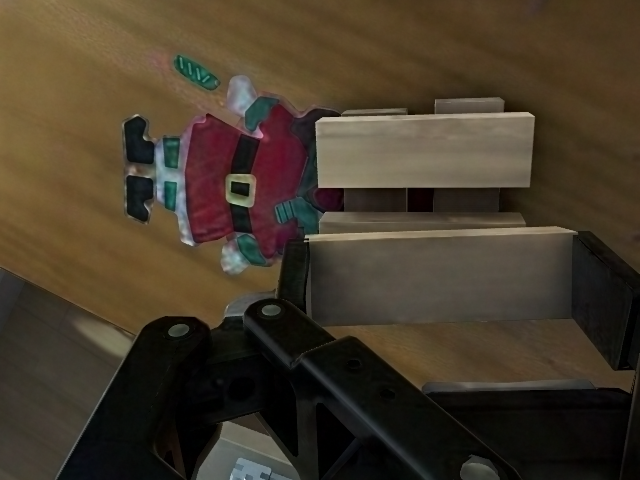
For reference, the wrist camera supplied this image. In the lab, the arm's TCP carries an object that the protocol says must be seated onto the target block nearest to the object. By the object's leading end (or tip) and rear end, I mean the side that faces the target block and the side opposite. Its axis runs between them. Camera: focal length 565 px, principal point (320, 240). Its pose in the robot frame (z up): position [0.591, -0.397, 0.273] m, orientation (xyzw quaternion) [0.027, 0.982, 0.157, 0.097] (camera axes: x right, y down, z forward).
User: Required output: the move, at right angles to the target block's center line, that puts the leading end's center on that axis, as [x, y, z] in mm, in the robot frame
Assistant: [4.7, 8.8, 0.0]

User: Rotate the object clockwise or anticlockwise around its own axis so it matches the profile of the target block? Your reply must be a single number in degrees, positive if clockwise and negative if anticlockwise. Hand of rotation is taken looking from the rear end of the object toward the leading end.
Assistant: 0

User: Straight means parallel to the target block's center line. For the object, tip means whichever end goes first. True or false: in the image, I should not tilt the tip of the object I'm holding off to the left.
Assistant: True

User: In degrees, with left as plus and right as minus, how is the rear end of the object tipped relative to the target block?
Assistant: -10°

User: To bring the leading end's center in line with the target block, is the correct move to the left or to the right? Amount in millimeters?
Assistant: left, 4 mm

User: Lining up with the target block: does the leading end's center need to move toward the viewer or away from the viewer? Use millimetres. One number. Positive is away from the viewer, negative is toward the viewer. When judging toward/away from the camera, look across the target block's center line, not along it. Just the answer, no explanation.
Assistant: 9

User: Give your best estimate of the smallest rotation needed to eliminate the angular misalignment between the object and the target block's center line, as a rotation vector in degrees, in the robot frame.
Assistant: [-10, 11, 0]

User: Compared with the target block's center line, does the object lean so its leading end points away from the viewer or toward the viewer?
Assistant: away

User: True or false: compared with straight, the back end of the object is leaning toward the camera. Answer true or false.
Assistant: true

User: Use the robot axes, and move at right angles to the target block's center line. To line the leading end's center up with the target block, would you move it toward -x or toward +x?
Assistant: +x
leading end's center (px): (431, 270)
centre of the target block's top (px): (418, 253)
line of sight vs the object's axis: 15°
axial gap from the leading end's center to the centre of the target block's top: 40 mm
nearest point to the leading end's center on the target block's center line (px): (416, 297)
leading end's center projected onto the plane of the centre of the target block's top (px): (430, 230)
